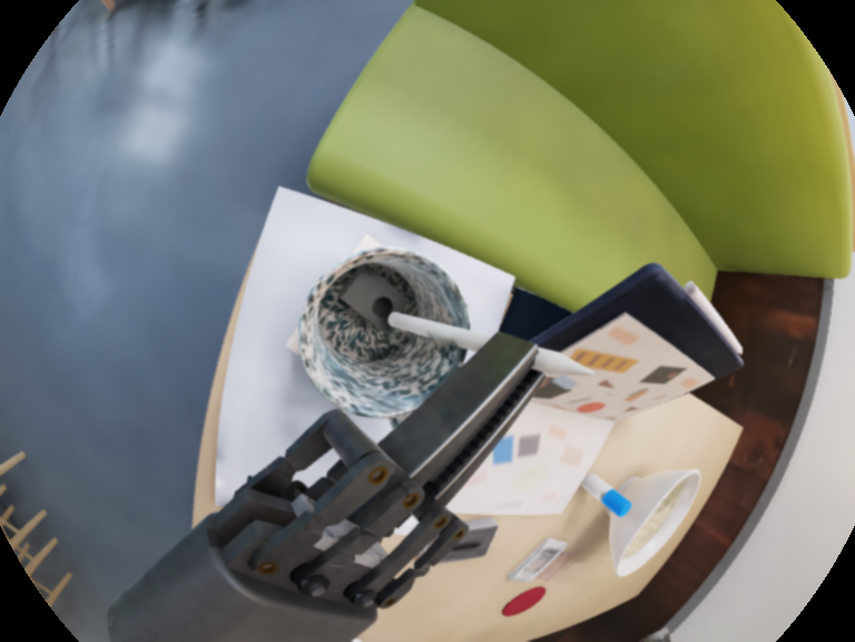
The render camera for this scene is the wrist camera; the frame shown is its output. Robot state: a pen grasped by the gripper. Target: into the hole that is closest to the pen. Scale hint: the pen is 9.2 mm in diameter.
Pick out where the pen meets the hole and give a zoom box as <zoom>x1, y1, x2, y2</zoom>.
<zoom>340, 260, 460, 380</zoom>
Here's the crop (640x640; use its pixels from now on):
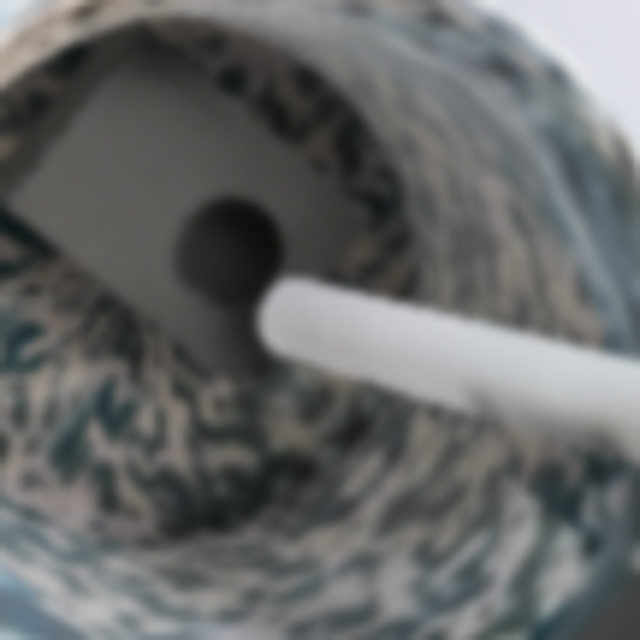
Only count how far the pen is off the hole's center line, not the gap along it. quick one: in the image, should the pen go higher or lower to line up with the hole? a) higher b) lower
a
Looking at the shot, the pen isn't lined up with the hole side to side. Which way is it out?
Right
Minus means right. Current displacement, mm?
-5 mm
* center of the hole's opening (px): (229, 252)
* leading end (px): (281, 314)
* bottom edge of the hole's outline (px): (230, 308)
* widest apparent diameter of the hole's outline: 113 px
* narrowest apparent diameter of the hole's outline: 107 px
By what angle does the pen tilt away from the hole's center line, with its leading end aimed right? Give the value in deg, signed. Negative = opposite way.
-22
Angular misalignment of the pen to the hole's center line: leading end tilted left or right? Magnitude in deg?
left, 22°
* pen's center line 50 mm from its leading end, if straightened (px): (392, 410)
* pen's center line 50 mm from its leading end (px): (569, 393)
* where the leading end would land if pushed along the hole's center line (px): (270, 303)
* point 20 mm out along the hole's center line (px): (260, 278)
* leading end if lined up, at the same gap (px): (239, 261)
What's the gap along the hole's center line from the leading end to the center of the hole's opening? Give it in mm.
Can't tell exactly from nearly end-on: roughly 0 to 20 mm. A side view would settle it.
